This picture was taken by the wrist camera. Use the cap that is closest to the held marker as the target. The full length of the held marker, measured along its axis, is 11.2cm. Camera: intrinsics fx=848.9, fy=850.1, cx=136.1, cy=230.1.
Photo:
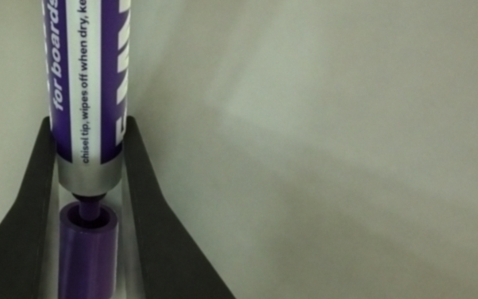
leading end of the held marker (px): [89, 217]
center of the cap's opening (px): [88, 216]
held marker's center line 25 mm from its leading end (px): [88, 153]
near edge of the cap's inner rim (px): [87, 228]
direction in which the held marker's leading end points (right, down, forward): [-0.04, 0.58, 0.82]
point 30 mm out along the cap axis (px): [100, 111]
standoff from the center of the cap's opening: 1.2 mm
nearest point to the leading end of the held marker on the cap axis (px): [89, 212]
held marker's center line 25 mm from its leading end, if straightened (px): [99, 130]
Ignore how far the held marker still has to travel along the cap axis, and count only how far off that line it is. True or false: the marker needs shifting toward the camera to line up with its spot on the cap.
False
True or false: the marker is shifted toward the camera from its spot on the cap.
True
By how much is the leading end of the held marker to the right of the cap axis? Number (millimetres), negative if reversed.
0.3
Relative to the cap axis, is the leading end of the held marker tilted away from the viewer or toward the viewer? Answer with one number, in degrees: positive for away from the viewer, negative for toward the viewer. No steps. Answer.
20
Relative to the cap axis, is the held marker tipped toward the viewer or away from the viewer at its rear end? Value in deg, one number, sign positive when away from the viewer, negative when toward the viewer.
-20
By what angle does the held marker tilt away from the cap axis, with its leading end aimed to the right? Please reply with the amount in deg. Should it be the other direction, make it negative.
4
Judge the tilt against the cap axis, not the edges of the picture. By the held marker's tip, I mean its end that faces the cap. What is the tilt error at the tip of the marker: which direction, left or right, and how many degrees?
Right, 4°
